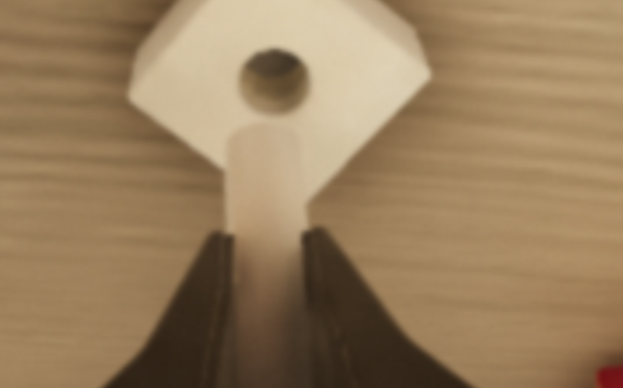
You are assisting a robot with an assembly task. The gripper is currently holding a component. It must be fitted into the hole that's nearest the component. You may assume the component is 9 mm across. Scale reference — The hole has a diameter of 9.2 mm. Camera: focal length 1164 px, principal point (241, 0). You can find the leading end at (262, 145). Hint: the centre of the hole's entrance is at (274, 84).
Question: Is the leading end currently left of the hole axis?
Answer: yes
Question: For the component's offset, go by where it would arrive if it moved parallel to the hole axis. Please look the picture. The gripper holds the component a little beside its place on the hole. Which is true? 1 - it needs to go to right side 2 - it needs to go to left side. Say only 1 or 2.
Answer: 1
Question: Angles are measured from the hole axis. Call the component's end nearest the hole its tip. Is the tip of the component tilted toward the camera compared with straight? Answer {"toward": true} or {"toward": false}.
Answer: {"toward": true}
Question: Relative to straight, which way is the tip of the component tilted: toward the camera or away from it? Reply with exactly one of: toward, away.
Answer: toward
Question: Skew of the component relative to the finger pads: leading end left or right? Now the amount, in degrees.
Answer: 0°
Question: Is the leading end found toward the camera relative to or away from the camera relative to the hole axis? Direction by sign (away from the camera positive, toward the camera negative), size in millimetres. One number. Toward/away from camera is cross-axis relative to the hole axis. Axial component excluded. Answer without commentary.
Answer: 0.2
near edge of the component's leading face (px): (261, 120)
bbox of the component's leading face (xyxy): [224, 120, 300, 170]
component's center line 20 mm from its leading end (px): (270, 290)
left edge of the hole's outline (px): (238, 86)
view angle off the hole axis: 24°
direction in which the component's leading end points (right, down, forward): [-0.03, -0.68, 0.74]
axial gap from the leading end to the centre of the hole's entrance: 17.2 mm
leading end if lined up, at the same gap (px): (278, 143)
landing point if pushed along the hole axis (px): (260, 86)
